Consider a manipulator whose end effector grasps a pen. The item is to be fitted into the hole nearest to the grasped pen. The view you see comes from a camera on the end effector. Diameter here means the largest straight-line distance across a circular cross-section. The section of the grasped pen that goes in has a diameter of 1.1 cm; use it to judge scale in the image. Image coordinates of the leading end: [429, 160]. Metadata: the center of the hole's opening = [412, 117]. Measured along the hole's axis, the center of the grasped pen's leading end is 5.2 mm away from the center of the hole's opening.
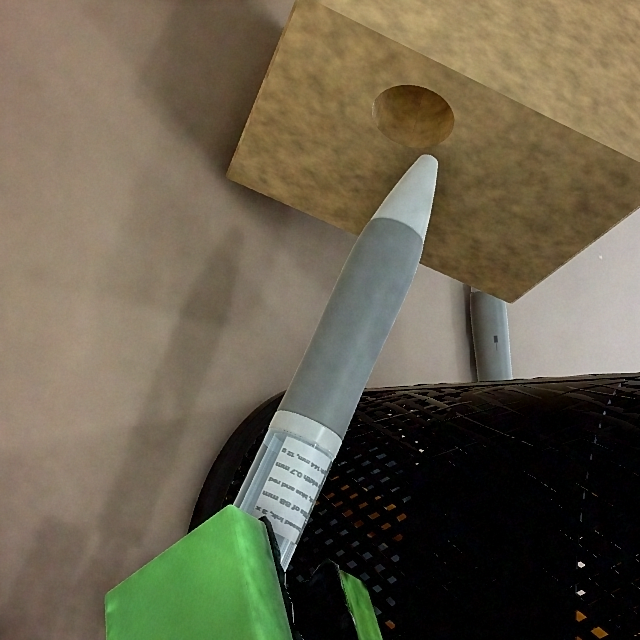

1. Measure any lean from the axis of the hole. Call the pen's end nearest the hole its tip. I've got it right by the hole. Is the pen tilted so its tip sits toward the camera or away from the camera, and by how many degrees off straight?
Tip toward the camera, 8°
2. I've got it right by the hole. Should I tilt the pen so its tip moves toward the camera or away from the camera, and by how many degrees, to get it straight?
Tip away from the camera, 8°
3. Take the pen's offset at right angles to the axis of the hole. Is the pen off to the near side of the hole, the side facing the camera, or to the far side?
far
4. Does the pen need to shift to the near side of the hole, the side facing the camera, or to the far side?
near
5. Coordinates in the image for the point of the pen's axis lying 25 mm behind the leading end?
[373, 283]
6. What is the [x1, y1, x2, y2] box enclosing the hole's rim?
[372, 85, 454, 147]
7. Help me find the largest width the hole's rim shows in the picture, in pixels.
83
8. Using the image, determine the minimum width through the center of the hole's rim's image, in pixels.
61
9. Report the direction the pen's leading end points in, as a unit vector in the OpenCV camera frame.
[0.40, -0.85, 0.34]
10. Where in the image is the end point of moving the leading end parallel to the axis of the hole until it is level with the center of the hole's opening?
[434, 138]
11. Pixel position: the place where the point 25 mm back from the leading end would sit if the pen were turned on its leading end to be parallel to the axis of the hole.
[398, 280]
